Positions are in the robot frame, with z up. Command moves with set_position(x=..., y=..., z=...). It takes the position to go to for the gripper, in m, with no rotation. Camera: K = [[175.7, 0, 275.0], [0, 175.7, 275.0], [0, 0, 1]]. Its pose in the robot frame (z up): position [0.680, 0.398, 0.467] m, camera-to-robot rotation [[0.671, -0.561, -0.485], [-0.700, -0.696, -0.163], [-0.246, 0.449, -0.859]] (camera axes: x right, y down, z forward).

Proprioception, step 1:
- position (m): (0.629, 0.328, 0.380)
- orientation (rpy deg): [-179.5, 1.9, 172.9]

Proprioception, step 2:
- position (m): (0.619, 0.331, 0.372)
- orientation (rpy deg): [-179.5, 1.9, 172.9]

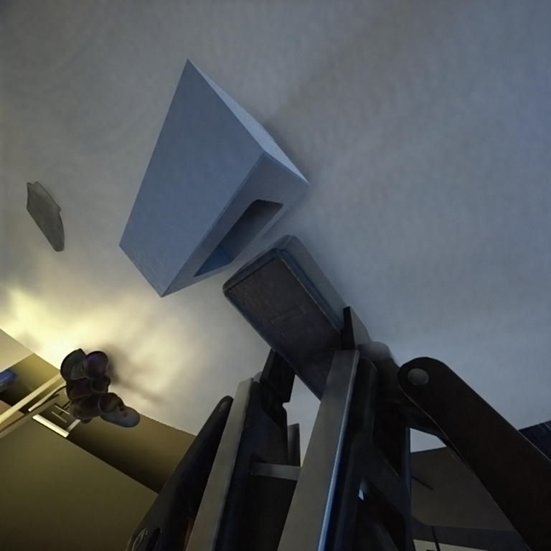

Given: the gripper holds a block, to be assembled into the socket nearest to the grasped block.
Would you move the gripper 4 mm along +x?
set_position(x=0.623, y=0.331, z=0.372)

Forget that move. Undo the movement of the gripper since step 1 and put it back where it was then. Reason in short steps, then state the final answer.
Now at (0.619, 0.331, 0.372)
Move by (0.010, -0.003, 0.008)
x: 0.619 + 0.010 = 0.629
y: 0.331 - 0.003 = 0.328
z: 0.372 + 0.008 = 0.380
=> set_position(x=0.629, y=0.328, z=0.380)
